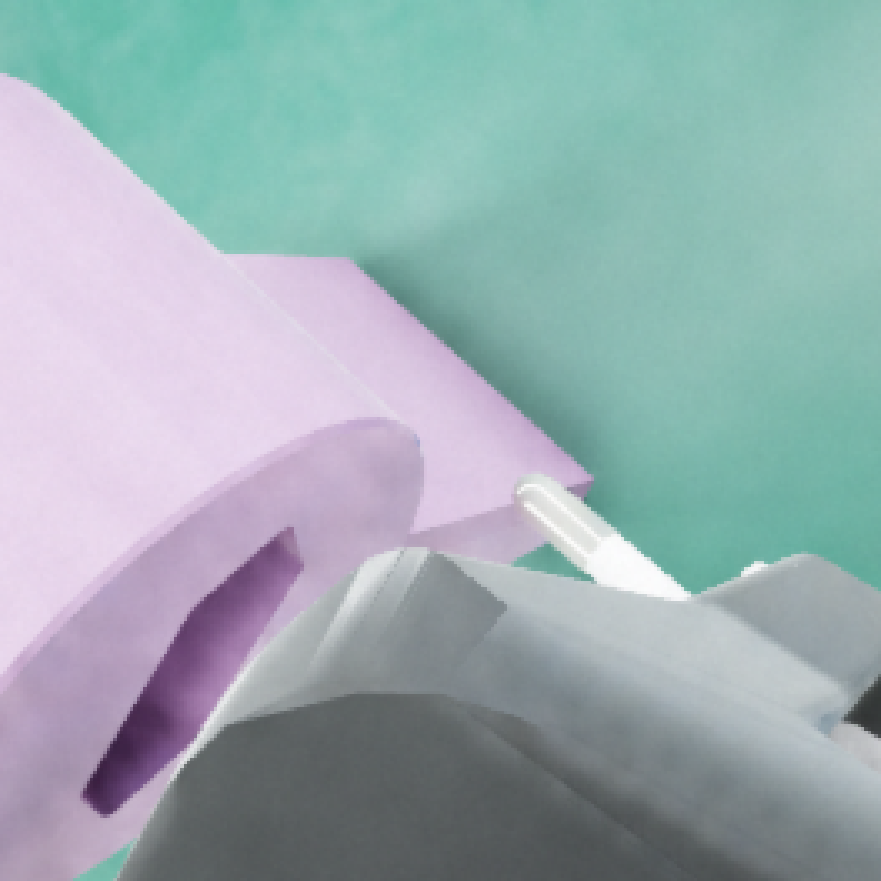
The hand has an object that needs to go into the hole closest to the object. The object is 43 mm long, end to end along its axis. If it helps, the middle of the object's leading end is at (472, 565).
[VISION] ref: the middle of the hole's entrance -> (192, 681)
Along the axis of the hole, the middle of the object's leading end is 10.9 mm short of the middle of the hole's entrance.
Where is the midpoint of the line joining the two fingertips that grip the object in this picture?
(728, 785)

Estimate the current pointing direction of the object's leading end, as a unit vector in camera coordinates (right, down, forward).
[-0.69, -0.65, 0.32]

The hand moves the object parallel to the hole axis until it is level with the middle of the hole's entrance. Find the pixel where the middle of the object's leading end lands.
(379, 478)

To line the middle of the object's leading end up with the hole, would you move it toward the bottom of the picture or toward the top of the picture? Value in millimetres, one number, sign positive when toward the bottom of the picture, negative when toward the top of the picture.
22.9

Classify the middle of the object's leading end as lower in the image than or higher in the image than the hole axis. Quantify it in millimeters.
22.9 mm higher

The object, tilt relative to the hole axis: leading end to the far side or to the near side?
Far side
